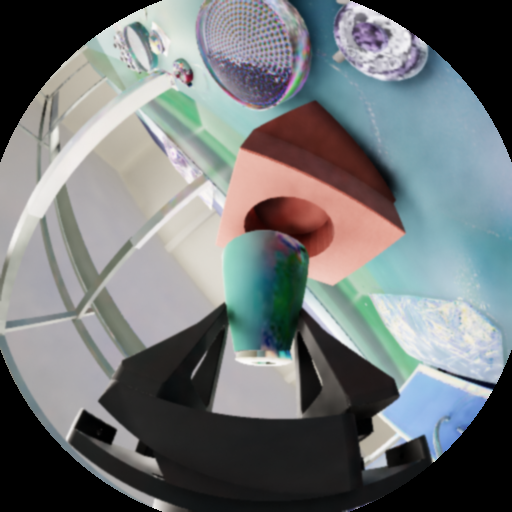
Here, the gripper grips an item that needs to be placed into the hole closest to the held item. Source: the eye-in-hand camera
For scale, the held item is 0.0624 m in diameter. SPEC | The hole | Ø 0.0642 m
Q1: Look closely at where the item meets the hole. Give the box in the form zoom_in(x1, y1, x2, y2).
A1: zoom_in(160, 150, 420, 410)
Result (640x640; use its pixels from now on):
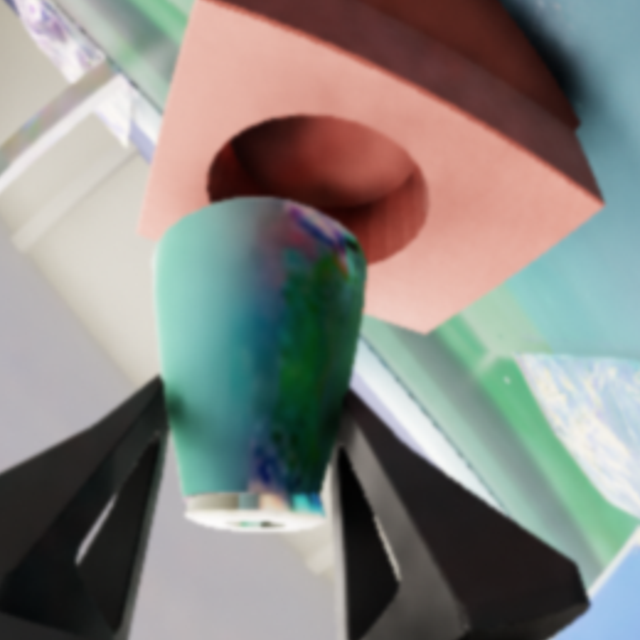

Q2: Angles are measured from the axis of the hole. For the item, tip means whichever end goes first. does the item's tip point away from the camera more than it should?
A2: yes

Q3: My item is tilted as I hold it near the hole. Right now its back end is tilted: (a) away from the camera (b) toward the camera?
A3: b

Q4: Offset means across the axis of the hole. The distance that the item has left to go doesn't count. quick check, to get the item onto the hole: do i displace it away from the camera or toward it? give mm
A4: toward the camera, 15.9 mm

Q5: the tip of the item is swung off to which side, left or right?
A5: left

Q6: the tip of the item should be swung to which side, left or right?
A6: right

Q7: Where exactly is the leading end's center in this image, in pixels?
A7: [259, 267]

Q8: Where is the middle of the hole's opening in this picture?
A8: [316, 205]

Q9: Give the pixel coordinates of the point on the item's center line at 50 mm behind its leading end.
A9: [252, 430]

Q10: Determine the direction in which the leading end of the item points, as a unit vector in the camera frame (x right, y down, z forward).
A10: [0.06, -0.77, 0.64]

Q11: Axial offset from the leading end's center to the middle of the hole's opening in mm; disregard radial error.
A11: 13.8 mm

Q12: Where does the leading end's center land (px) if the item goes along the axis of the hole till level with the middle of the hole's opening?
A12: [267, 231]

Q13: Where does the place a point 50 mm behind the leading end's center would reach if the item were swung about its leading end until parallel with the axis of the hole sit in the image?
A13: [223, 432]
